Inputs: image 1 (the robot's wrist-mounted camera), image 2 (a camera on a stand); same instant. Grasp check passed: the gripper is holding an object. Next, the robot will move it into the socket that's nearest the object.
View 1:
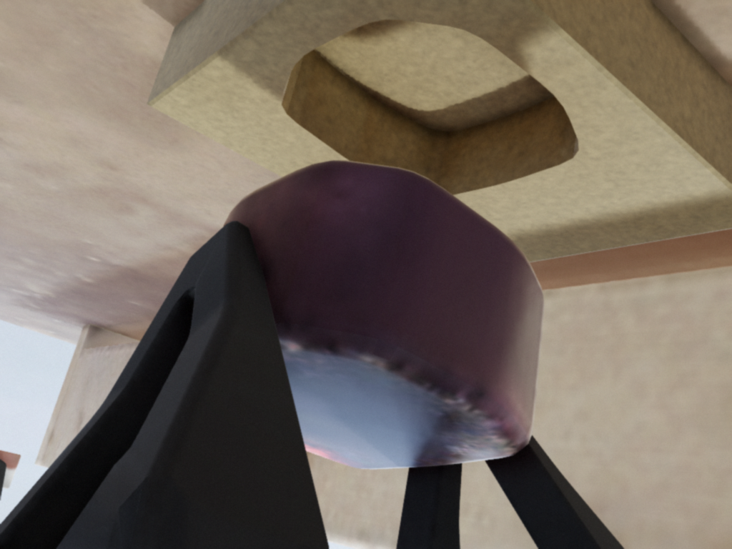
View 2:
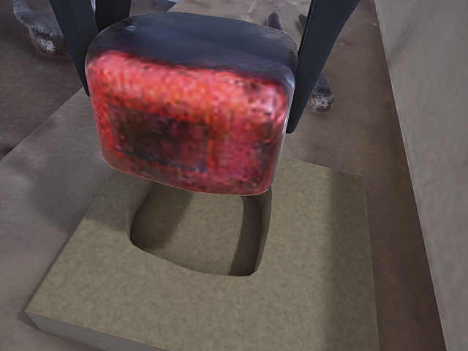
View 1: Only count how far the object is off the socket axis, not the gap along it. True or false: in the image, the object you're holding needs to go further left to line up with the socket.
False
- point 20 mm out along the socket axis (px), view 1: (407, 201)
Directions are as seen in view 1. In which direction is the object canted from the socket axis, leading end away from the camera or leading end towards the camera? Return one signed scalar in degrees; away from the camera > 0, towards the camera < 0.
10
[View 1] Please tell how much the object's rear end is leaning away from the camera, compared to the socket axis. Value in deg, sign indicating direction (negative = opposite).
-10
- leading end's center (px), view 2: (199, 139)
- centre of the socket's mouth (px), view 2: (203, 206)
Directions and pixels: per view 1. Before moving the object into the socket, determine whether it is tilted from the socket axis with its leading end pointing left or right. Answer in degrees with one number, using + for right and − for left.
0
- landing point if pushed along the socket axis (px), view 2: (193, 200)
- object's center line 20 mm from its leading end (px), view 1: (358, 346)
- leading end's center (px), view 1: (377, 262)
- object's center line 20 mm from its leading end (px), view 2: (200, 89)
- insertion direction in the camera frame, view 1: [0.21, -0.92, 0.32]
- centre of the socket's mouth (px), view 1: (423, 126)
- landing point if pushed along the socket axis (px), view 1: (411, 113)
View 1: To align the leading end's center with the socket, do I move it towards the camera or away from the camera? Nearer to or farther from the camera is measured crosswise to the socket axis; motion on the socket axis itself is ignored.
away
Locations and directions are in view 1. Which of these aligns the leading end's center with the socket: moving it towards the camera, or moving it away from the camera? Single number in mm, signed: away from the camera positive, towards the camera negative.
4
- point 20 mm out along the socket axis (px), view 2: (208, 177)
